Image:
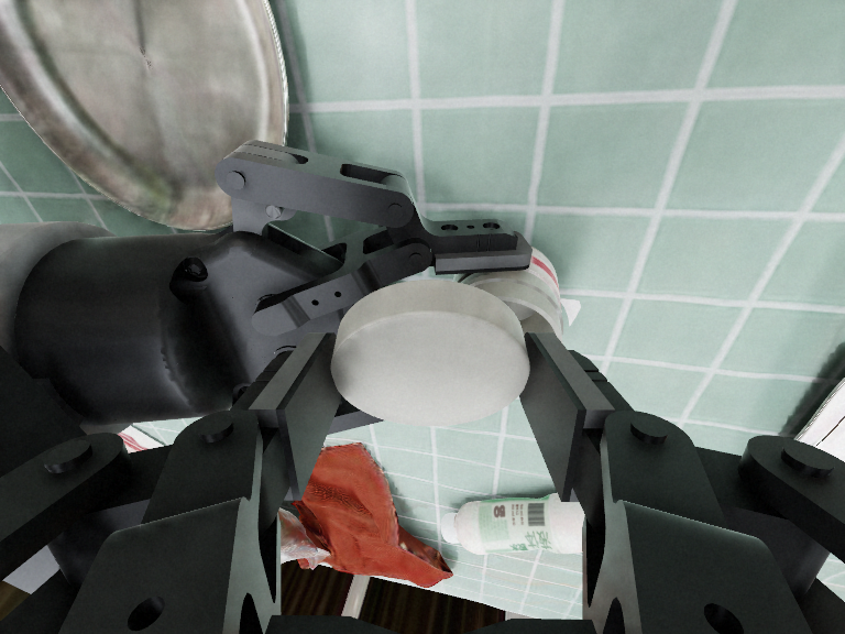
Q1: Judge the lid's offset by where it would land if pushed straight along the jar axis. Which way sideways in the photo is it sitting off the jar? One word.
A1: left
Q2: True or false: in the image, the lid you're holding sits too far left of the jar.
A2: True
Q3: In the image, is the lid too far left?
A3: Yes
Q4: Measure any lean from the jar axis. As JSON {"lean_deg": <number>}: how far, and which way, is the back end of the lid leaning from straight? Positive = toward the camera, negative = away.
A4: {"lean_deg": -9}
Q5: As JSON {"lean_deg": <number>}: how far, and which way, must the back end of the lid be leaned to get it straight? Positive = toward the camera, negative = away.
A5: {"lean_deg": 9}
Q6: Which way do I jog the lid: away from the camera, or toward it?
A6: away
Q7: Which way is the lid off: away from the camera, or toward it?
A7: toward
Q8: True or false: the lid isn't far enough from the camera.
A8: True
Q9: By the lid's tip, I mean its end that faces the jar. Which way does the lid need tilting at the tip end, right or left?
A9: Right
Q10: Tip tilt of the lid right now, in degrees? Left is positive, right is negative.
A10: +12°
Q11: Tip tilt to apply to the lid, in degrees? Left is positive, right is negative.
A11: -12°
